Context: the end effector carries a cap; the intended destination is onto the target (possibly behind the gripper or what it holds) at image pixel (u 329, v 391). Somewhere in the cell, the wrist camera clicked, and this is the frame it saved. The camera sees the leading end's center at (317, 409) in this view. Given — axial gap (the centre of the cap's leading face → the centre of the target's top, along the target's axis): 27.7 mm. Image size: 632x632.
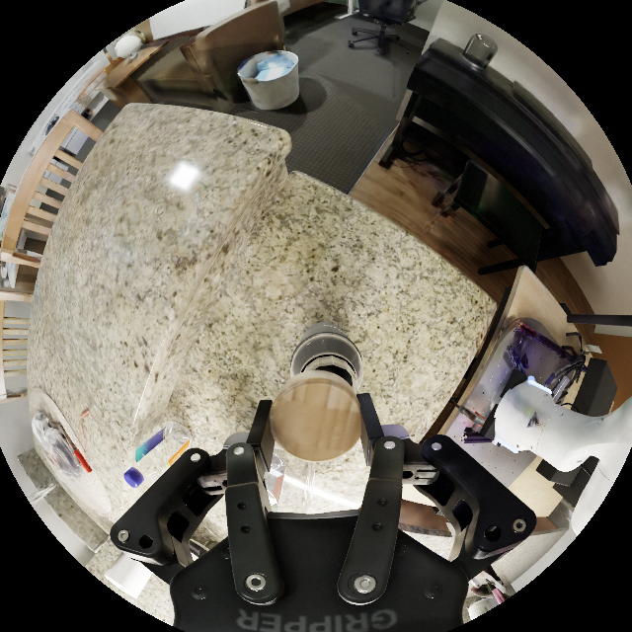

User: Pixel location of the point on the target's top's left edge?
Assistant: (299, 392)
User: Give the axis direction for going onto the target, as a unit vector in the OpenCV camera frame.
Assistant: [0.02, -0.03, 1.00]
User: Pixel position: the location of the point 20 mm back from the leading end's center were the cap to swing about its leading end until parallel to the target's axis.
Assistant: (316, 424)
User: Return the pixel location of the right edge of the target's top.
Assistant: (359, 389)
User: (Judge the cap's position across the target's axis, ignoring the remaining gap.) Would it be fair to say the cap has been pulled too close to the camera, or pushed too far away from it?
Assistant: pushed
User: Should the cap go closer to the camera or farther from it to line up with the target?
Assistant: Closer
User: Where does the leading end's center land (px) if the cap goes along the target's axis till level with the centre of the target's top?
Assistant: (317, 393)
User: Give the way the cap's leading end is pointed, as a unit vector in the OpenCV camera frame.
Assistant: [0.02, 0.02, 1.00]
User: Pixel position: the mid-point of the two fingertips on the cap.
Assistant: (316, 408)
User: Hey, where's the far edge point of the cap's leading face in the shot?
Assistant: (318, 444)
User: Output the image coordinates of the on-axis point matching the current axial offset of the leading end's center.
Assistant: (331, 406)
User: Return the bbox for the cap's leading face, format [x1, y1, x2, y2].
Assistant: [276, 370, 357, 443]
